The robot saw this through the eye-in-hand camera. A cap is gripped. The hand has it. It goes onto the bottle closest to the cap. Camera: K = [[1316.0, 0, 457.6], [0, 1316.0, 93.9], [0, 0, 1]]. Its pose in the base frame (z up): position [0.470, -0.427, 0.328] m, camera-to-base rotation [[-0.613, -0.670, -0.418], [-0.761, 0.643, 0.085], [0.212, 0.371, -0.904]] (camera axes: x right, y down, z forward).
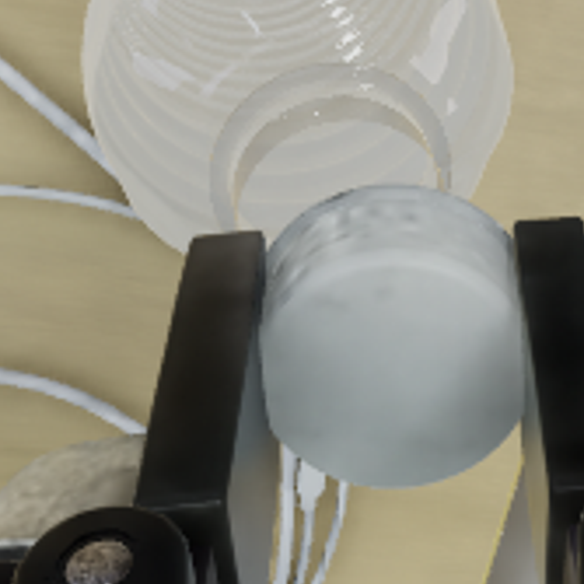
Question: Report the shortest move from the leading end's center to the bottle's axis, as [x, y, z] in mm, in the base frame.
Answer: [-0.2, 2.6, 0.0]
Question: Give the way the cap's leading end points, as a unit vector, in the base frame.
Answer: [-0.10, -0.13, -0.99]
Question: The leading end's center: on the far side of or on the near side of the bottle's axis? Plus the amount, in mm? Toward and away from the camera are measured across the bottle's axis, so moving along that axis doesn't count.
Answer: 1.2 mm to the near side
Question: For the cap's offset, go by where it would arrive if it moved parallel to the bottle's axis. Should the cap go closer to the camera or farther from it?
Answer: Farther
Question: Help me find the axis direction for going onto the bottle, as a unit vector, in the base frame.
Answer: [0.00, 0.00, -1.00]
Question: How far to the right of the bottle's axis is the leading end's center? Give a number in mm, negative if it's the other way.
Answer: +2.3
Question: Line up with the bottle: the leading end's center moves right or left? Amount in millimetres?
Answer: 2.3 mm left
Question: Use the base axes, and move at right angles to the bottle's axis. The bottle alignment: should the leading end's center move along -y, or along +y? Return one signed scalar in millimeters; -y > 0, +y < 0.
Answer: -2.6
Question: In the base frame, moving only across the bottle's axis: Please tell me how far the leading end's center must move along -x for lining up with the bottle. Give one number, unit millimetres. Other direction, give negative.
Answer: +0.2
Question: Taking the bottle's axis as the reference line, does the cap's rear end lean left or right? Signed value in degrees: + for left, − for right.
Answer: +9
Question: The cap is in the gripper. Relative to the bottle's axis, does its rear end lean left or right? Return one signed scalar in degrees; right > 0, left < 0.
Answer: -9
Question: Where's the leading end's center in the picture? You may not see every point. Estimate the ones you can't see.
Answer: (393, 309)
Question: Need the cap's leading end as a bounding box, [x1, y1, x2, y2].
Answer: [250, 182, 534, 427]
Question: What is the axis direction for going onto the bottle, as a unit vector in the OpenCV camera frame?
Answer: [-0.21, -0.37, 0.90]
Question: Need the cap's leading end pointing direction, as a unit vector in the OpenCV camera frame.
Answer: [-0.05, -0.38, 0.92]
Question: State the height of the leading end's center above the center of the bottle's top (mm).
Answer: 31.7
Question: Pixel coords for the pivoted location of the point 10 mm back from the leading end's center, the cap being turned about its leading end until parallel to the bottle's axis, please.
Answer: (411, 364)
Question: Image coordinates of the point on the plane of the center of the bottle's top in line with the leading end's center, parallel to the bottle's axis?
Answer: (350, 176)
